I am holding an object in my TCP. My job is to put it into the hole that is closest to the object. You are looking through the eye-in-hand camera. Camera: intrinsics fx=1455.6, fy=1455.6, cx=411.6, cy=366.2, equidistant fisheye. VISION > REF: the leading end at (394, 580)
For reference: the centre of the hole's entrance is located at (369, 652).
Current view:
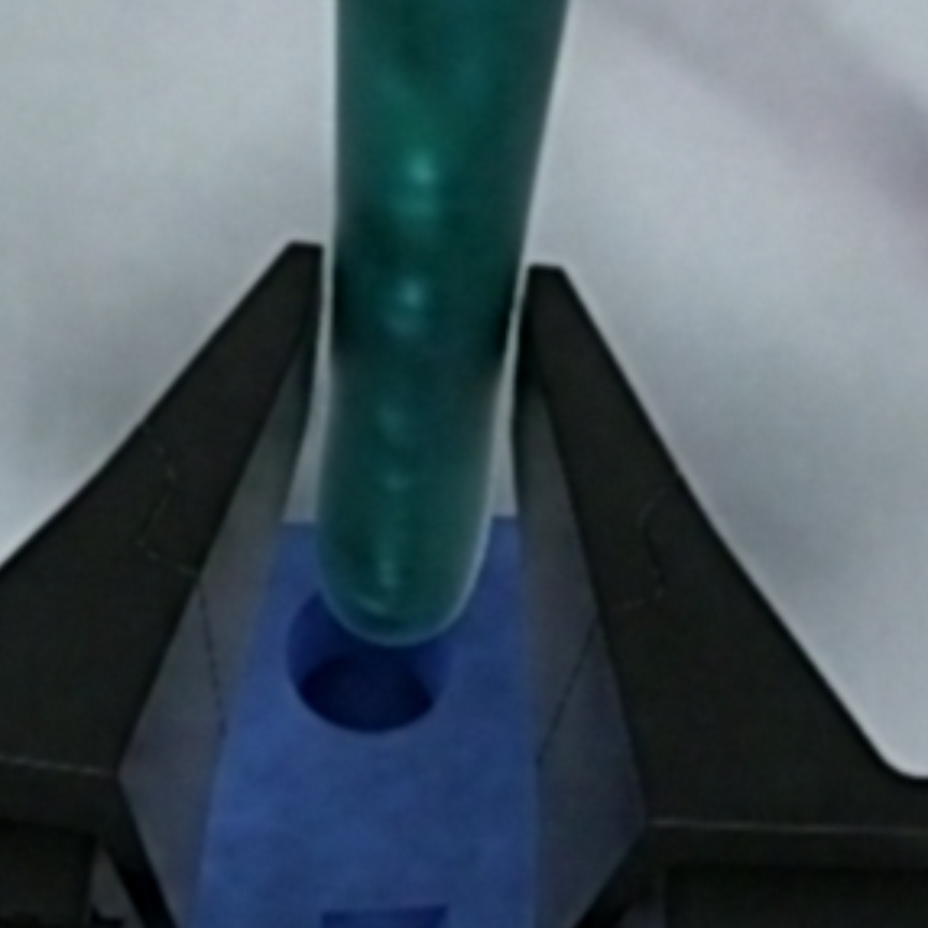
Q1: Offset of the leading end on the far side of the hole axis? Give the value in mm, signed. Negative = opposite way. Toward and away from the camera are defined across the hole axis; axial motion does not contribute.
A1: 3.5
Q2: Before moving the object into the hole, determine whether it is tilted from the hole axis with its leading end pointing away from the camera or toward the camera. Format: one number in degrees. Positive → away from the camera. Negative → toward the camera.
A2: 0
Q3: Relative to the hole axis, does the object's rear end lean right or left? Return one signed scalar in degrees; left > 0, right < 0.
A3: 1
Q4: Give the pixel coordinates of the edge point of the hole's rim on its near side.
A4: (359, 732)
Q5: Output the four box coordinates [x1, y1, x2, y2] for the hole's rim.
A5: [284, 575, 453, 732]
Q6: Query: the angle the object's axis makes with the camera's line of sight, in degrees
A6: 24
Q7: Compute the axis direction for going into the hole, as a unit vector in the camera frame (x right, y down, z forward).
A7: [-0.06, 0.54, 0.84]
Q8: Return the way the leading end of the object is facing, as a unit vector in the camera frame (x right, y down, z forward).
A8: [-0.05, 0.54, 0.84]
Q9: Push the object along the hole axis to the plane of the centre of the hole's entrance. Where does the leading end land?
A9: (387, 635)
